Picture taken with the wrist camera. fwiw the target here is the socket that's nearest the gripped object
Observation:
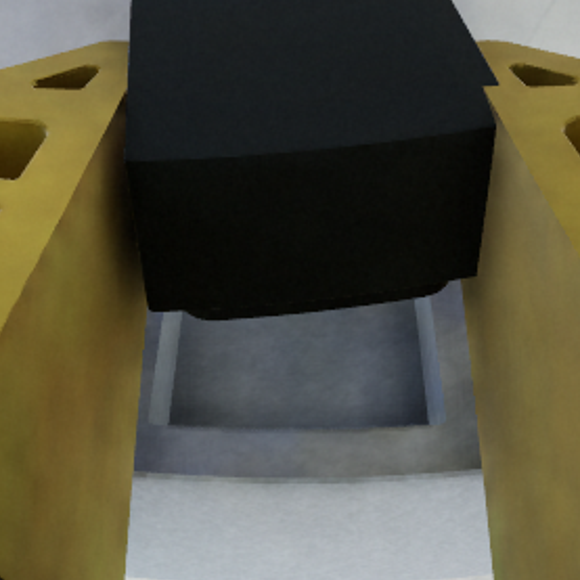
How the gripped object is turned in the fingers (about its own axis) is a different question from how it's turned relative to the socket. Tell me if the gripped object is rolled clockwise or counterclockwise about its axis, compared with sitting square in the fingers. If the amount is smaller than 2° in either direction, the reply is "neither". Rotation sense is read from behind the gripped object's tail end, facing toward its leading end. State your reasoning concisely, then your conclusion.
Across its leading end, its midline runs from [175, 231] to [424, 206]
Square in the fingers, that would run from [175, 219] to [427, 217]
So it's rolled about 8° counterclockwise
Final answer: Counterclockwise
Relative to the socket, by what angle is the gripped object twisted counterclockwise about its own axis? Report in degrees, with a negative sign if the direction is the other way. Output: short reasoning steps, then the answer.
Across its leading end, its midline runs from [175, 231] to [424, 206]
Matched to the socket, that would run from [176, 218] to [427, 217]
So it's rolled about 8° counterclockwise
Final answer: 8
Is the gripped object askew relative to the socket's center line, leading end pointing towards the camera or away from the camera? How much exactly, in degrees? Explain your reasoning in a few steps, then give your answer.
If it were straight, the gripped object would be seen about 41° from end-on
It's seen about 45° from end-on
Its tail end leans 45 - 41 = 4° away from the camera, so its leading end points towards the camera
Final answer: Towards, 4°
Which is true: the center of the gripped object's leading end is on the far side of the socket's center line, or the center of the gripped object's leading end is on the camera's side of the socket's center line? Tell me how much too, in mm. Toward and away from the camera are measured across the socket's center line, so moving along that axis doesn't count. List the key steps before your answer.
Leading end at [301, 221], socket at [297, 319]
Gap along the axis ≈ 21.5 mm
Pushed straight in, it lands at [303, 331]
Its miss has a component of 11.9 px towards the camera
Scale that way ≈ 6.28 px/mm
Offset = 11.9 / 6.28 = 1.9 mm
Final answer: Camera's side, 1.9 mm
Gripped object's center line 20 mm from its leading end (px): [300, 76]
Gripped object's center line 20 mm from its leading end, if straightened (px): [300, 83]
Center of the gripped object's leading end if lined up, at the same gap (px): [295, 209]
